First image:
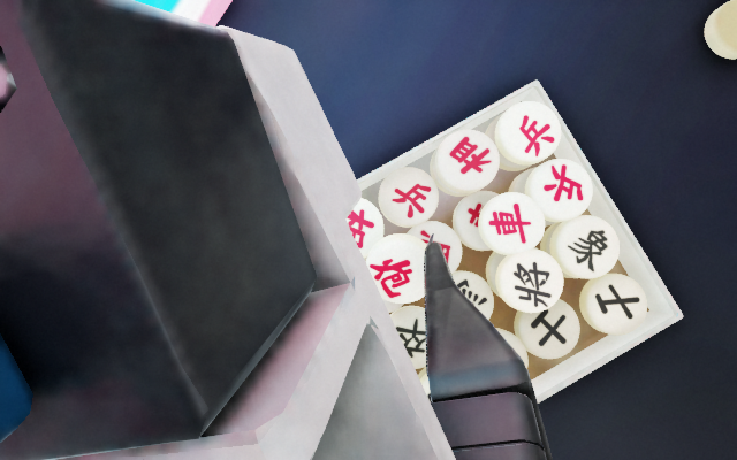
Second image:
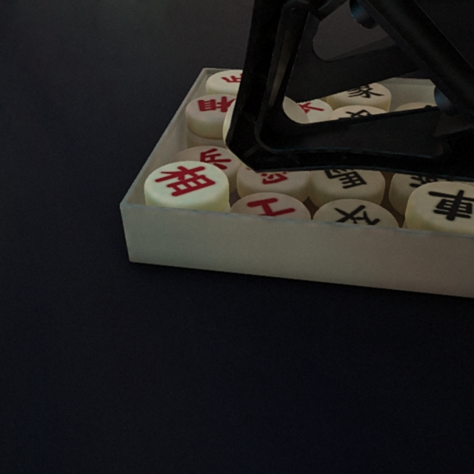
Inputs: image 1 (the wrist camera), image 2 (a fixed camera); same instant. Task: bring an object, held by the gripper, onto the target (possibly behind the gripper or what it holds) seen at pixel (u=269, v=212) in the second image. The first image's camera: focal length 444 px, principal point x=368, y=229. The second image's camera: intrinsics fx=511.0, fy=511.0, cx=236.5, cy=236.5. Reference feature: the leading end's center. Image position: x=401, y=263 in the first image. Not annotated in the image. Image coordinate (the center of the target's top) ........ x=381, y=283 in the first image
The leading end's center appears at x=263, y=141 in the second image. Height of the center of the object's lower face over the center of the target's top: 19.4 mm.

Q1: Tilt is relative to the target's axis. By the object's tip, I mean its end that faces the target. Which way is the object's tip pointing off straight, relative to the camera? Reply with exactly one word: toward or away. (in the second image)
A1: away
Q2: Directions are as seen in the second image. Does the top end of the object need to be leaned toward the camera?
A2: No
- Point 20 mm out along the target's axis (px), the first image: x=382, y=285
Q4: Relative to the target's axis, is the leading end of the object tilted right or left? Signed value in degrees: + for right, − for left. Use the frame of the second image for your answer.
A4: -14
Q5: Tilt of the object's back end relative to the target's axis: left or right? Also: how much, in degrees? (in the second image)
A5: Right, 14°
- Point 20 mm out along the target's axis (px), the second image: x=271, y=156
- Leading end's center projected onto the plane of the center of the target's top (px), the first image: x=398, y=264
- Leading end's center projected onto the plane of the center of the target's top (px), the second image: x=262, y=193
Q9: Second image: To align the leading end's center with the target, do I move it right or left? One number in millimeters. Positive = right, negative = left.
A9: +2.5
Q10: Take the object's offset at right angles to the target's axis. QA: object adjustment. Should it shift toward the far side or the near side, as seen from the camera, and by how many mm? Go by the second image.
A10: Near side, 10.8 mm
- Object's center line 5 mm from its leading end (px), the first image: x=400, y=269
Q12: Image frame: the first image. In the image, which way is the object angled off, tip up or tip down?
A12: Tip up
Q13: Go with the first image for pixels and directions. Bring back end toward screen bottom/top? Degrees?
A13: Toward screen top, 25°
